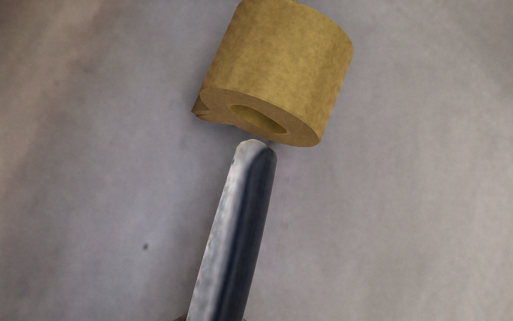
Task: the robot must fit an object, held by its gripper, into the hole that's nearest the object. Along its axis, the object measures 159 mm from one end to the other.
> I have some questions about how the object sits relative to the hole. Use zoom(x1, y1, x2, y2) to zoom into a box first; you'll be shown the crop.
zoom(150, 80, 390, 320)
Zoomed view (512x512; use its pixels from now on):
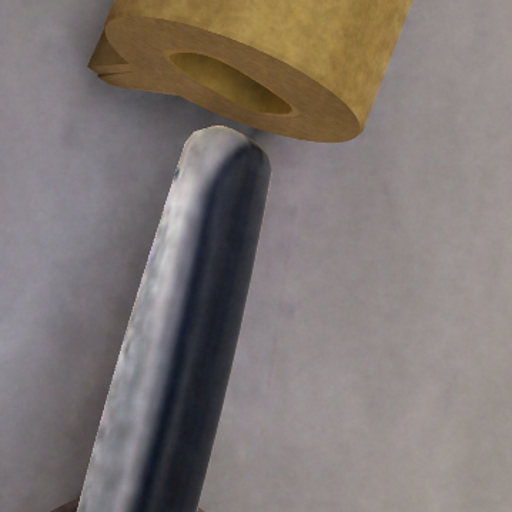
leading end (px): (235, 135)
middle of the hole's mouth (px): (231, 84)
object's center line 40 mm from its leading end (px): (155, 437)
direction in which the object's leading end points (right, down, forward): [0.24, -0.91, 0.33]
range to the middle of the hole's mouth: 13.3 cm
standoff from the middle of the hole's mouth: 0.0063 m
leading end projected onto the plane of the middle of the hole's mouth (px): (252, 92)
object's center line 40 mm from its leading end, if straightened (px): (116, 423)

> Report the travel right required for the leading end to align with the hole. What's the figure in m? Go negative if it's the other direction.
-0.0031

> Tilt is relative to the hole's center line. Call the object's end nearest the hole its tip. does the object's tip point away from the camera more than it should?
yes
